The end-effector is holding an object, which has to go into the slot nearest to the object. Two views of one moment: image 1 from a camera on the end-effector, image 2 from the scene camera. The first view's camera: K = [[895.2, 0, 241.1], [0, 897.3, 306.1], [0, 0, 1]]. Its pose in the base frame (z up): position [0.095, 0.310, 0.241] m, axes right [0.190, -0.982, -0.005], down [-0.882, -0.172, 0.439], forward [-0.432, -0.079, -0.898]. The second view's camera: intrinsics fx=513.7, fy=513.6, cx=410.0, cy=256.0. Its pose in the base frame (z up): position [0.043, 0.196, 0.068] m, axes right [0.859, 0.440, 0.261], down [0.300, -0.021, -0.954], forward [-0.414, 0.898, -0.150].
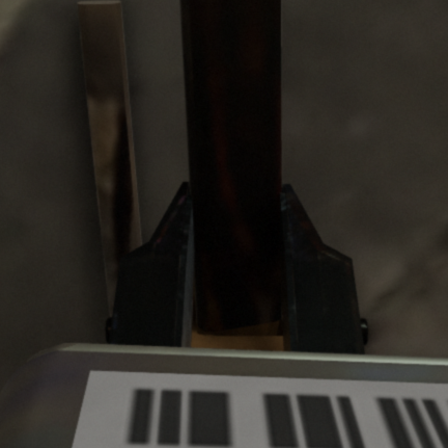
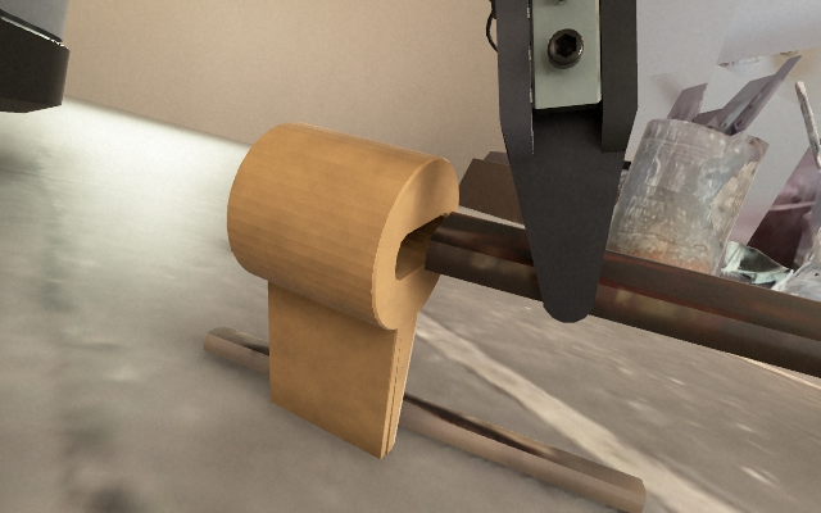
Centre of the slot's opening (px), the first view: [244, 325]
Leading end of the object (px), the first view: [239, 319]
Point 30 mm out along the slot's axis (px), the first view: [265, 204]
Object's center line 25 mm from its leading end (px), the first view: [237, 217]
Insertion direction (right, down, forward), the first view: [-0.15, 0.89, 0.43]
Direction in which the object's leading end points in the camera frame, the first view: [0.02, 0.88, 0.47]
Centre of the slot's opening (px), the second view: [421, 246]
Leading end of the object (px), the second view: [439, 238]
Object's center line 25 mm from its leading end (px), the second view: [561, 270]
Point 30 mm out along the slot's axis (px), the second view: [565, 293]
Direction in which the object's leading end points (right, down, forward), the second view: [-0.94, -0.25, 0.22]
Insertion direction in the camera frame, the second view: [-0.88, -0.30, 0.38]
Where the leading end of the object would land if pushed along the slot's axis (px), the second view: [427, 235]
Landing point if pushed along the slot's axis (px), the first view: [238, 329]
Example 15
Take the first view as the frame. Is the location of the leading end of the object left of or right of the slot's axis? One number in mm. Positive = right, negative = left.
-1
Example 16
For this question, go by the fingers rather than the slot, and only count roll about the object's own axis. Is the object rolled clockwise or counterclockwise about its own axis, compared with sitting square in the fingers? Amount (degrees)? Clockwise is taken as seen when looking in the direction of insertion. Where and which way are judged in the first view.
17.0 deg counterclockwise
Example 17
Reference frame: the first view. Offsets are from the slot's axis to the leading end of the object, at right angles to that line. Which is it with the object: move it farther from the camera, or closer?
Move it farther from the camera, 2 mm.
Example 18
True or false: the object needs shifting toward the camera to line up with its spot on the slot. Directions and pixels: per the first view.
False
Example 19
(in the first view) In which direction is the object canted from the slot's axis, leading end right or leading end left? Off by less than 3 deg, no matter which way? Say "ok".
Right
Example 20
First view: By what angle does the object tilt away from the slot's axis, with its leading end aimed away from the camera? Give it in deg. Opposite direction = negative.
2.8
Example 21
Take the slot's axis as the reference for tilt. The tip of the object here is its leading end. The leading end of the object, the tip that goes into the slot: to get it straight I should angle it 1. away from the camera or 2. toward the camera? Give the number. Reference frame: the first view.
2
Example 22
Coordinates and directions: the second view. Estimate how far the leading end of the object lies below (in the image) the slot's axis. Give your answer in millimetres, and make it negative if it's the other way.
-3
